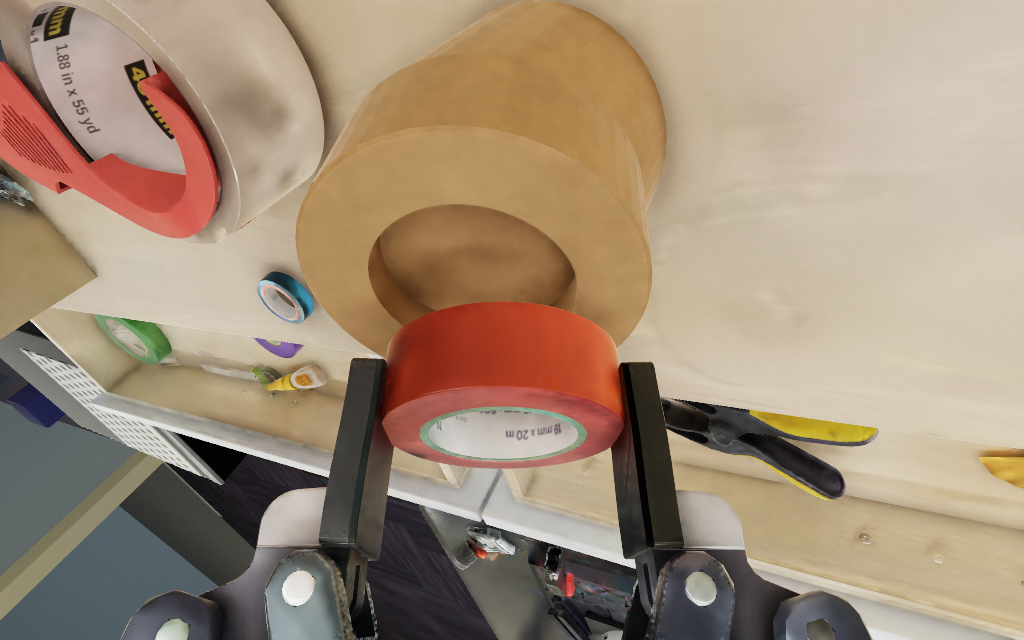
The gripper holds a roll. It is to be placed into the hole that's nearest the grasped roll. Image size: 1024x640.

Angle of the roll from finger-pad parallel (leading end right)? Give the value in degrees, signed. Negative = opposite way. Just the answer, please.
0

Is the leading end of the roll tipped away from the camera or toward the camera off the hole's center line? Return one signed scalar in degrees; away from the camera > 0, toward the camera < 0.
-10

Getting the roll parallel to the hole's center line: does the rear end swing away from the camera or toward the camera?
Toward

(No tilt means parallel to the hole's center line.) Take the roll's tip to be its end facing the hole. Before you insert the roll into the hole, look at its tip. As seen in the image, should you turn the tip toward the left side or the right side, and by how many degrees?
The right side, 7 degrees

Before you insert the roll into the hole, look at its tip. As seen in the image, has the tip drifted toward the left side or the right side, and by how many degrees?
The left side, 7 degrees

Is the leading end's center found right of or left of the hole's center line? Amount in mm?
10 mm right
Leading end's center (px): (502, 359)
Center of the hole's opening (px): (472, 288)
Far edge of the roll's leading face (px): (489, 401)
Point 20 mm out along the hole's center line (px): (460, 350)
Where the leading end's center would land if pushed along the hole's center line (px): (510, 297)
